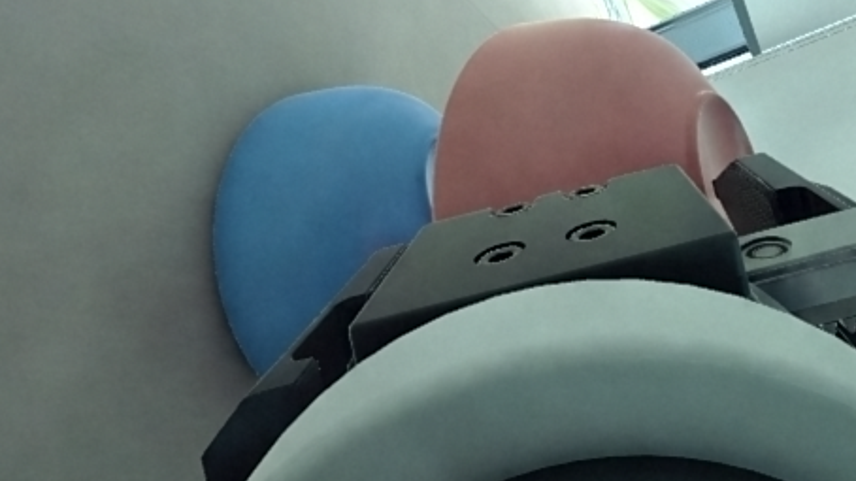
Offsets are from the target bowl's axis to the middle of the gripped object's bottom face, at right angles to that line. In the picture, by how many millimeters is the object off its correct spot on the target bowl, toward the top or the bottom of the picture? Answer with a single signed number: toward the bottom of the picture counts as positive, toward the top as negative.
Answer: +18.6 mm
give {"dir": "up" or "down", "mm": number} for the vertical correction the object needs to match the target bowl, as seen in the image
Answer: {"dir": "up", "mm": 18.6}
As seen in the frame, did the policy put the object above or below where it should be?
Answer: Below
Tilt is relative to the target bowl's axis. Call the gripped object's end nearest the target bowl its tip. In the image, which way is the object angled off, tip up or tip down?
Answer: Tip up
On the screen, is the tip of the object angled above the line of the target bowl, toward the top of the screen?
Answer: Yes
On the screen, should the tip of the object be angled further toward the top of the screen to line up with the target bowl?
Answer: No
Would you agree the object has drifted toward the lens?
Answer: Yes
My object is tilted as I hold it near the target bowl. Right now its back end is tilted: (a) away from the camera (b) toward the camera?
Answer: b
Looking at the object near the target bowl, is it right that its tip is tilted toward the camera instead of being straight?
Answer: No
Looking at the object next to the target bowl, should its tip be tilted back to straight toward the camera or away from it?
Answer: Its tip should be tilted back toward the camera.
